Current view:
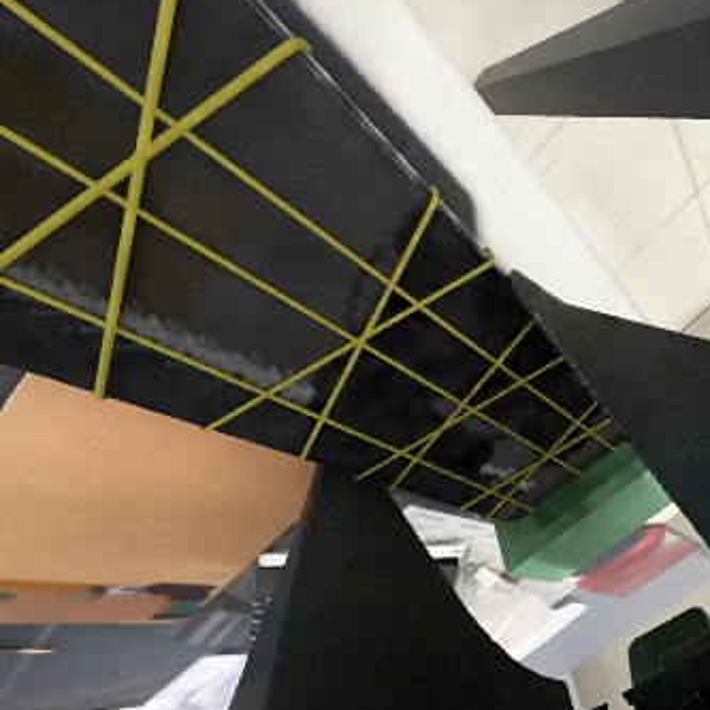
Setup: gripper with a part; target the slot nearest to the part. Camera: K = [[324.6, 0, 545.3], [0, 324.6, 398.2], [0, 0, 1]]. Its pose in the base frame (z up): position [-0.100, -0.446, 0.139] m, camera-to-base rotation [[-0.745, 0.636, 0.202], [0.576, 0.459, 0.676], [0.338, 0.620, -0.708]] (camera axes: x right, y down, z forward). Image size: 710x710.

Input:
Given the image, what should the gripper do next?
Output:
Shift the part 4.9 mm toward the top of the picture and 6.4 mm toward the viewer. Then slide it straight in.
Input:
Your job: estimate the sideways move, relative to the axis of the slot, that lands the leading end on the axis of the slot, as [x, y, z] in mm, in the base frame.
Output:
[-7.2, 0.0, 3.5]
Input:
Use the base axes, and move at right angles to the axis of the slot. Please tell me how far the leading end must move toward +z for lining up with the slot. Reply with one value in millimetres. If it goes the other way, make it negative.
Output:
3.5
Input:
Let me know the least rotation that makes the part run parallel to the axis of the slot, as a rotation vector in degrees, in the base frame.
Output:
[0, 0, 0]
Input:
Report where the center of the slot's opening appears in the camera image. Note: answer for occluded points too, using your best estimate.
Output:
[596, 474]
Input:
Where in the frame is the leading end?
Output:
[572, 473]
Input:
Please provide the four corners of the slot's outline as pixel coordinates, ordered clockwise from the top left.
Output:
[530, 512], [658, 413], [674, 431], [537, 533]
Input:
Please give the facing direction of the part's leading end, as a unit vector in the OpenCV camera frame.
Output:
[0.57, 0.46, 0.68]
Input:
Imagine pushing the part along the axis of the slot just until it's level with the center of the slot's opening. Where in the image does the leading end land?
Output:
[581, 478]
